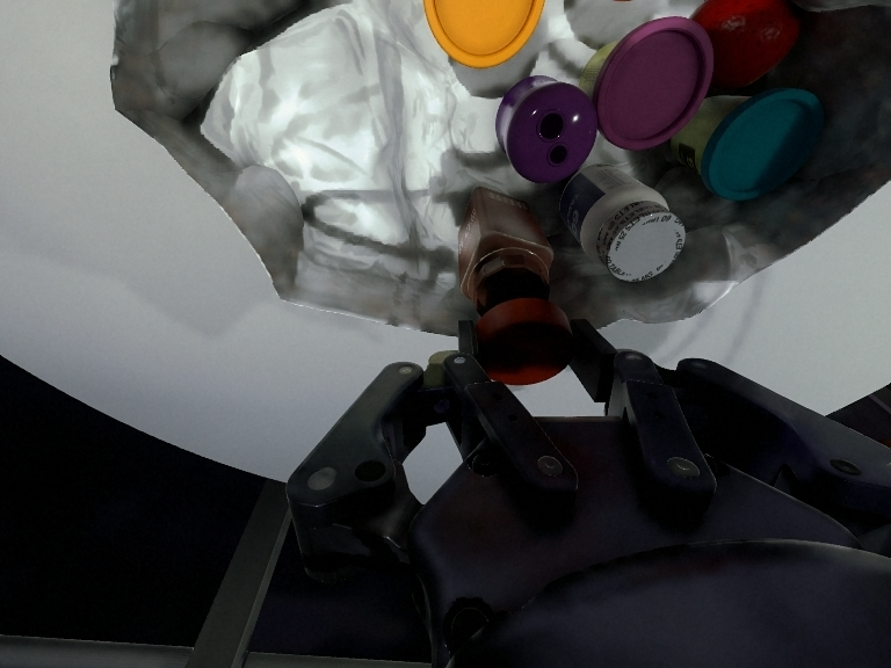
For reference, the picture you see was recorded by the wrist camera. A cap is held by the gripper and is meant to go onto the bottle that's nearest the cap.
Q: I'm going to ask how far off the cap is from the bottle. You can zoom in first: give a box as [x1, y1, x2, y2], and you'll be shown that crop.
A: [430, 210, 610, 390]
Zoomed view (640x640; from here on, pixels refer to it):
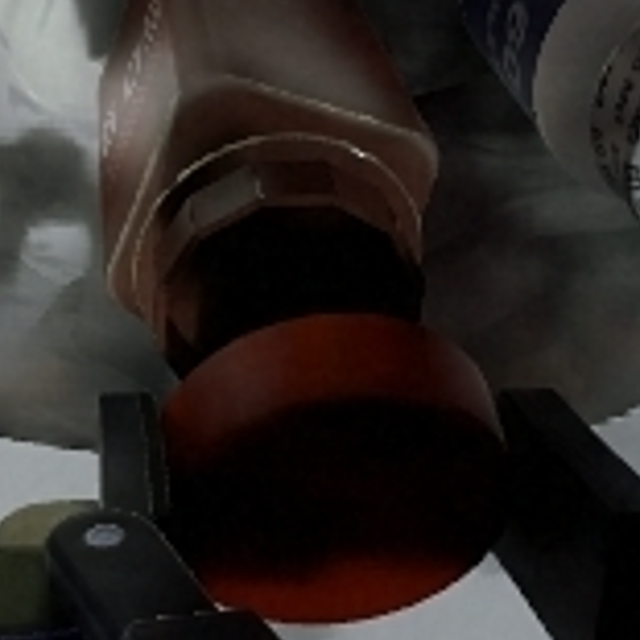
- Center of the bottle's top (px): (288, 316)
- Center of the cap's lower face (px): (320, 442)
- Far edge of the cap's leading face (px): (347, 546)
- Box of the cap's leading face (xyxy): [153, 310, 490, 551]
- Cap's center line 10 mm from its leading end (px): (332, 497)
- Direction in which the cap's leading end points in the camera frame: [0.01, -0.69, 0.72]
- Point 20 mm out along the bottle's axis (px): (310, 401)
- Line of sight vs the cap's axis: 45°
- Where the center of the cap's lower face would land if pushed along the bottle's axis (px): (298, 358)
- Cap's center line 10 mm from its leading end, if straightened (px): (332, 491)

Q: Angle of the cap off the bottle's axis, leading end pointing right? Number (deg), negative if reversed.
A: 2

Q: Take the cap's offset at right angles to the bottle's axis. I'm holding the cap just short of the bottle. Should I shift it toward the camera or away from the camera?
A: I should shift it toward the camera.

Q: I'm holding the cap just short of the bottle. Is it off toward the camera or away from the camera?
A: It's off away from the camera.

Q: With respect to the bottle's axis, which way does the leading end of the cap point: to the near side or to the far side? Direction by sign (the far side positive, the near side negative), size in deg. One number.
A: -5

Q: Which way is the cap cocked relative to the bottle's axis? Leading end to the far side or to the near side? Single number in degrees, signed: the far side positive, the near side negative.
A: -5
